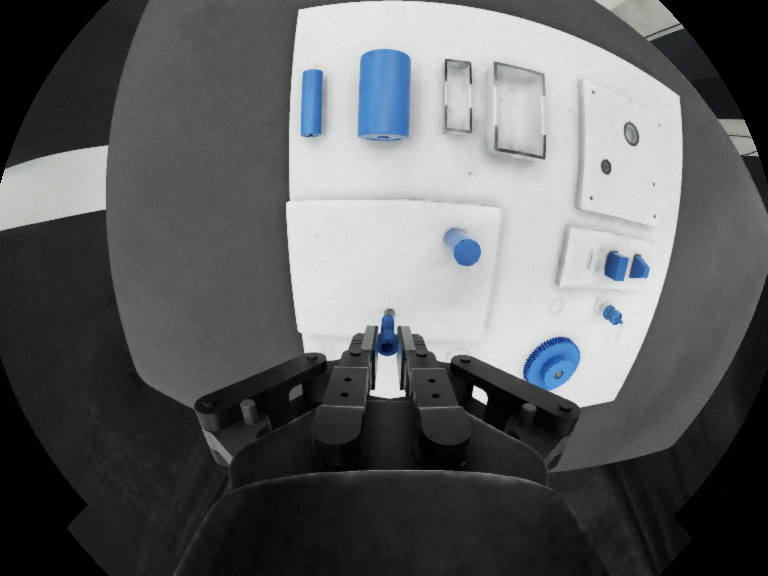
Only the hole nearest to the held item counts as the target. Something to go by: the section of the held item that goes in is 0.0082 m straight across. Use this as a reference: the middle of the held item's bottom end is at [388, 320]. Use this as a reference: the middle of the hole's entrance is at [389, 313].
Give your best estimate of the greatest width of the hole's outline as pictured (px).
12 px
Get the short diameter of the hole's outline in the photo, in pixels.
10 px
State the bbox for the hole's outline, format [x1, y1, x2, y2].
[383, 308, 395, 319]
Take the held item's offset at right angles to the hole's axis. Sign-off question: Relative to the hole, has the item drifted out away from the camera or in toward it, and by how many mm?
In toward the camera, 9.1 mm
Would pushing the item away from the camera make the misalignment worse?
No
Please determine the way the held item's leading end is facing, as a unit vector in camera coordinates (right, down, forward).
[0.03, -0.45, 0.89]
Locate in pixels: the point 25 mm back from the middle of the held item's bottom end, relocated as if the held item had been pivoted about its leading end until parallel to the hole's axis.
[386, 340]
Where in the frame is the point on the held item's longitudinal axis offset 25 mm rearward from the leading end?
[387, 344]
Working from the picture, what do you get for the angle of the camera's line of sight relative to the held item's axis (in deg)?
34°
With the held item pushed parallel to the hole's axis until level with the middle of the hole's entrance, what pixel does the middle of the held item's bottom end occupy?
[389, 302]
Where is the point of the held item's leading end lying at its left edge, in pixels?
[381, 319]
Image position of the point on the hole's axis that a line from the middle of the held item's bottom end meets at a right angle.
[388, 332]
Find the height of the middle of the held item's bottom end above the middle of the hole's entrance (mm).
26.4 mm
